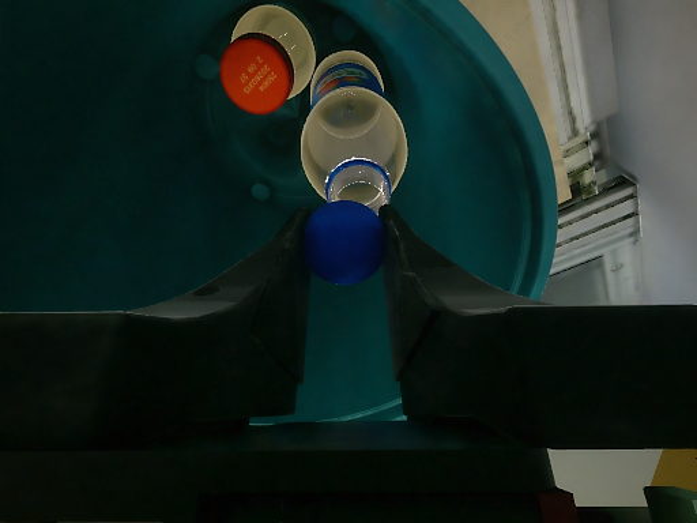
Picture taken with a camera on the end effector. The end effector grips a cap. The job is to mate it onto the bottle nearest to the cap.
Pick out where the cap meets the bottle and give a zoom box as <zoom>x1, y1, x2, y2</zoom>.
<zoom>250, 160, 400, 310</zoom>
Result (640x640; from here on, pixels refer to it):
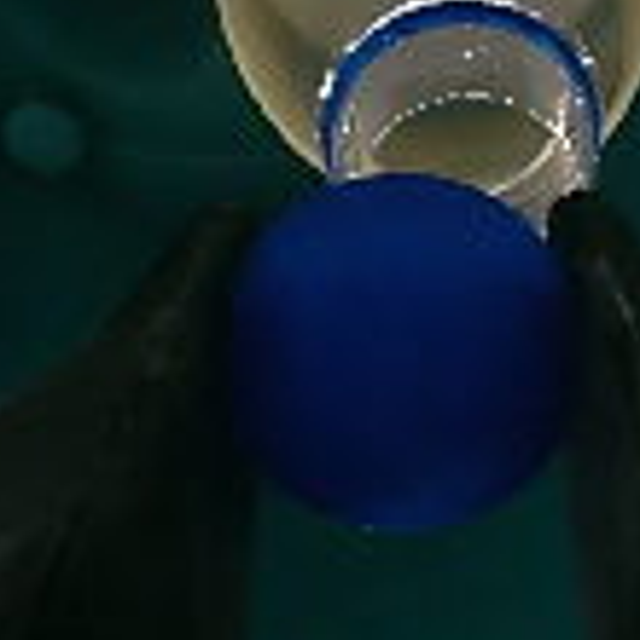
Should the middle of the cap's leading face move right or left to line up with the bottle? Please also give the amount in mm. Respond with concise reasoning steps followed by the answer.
Leading end at (401, 324), bottle at (467, 196)
Gap along the axis ≈ 23.2 mm
Pushed straight on, it lands at (396, 198)
Its miss has a component of 70.7 px left
Scale that way ≈ 9.73 px/mm
Offset = 70.7 / 9.73 = 7.3 mm
Answer: right, 7.3 mm
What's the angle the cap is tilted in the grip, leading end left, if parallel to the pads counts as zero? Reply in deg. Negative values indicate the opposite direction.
+1
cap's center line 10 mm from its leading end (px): (402, 384)
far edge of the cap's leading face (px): (413, 459)
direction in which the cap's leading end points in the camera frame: [-0.02, -0.57, 0.82]
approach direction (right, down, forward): [-0.03, -0.62, 0.78]
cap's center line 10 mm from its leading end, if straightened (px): (403, 390)
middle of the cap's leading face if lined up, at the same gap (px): (481, 322)
